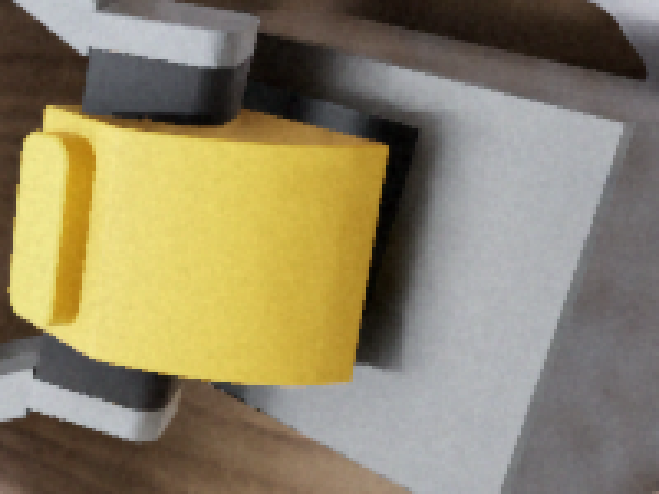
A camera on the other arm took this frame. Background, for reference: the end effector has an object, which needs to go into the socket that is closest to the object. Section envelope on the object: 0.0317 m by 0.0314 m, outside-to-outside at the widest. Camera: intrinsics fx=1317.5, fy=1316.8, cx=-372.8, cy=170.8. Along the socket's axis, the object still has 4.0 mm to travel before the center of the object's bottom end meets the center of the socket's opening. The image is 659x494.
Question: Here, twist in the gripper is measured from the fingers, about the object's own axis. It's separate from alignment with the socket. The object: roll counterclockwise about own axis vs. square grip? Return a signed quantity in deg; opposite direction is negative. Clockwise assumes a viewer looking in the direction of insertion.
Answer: 5.9

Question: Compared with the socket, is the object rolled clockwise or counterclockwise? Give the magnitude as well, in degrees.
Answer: counterclockwise, 5.1°

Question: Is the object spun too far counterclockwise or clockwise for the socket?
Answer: Counterclockwise

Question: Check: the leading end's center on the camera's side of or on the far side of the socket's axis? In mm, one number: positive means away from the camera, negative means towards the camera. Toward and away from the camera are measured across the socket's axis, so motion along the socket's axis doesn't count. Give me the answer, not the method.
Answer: -3.2

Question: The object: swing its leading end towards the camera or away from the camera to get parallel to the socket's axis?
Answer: away

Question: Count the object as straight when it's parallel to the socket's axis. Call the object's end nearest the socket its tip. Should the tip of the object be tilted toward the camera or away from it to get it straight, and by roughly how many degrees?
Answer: Away from the camera, 12.0°

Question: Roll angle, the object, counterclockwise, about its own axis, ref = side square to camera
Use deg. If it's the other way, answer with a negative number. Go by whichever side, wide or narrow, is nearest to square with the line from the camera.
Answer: -17.9
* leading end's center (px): (280, 233)
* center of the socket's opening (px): (276, 209)
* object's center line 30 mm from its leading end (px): (92, 244)
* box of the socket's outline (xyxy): [158, 68, 420, 365]
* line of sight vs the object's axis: 48.2°
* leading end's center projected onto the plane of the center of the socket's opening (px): (299, 232)
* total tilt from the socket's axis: 12.0°
